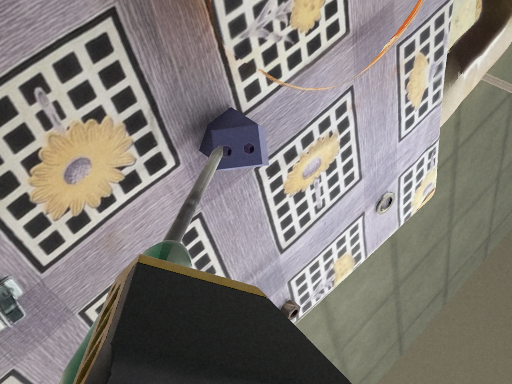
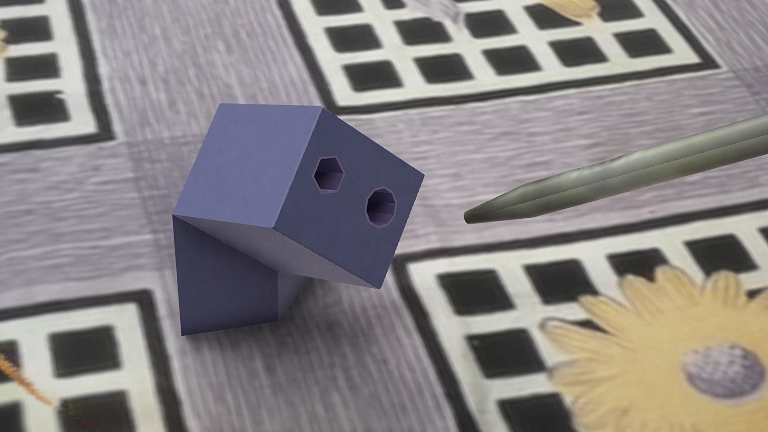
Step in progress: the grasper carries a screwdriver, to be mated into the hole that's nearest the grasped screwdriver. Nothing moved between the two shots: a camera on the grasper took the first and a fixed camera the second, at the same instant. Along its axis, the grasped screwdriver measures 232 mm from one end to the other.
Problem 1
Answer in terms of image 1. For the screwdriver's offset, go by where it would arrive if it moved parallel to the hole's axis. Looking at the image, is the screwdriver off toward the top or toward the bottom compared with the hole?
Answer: It's off toward the top of the image.
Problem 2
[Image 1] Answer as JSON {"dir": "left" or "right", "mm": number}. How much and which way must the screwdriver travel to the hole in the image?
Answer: {"dir": "left", "mm": 2.1}
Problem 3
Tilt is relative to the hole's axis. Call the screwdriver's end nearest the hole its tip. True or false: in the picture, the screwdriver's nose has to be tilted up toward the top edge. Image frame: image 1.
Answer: False
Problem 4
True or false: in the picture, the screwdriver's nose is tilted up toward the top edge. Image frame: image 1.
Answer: True
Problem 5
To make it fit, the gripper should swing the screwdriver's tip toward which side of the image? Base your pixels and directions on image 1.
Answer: Right
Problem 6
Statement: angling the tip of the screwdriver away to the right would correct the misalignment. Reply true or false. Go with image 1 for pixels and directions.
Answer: true
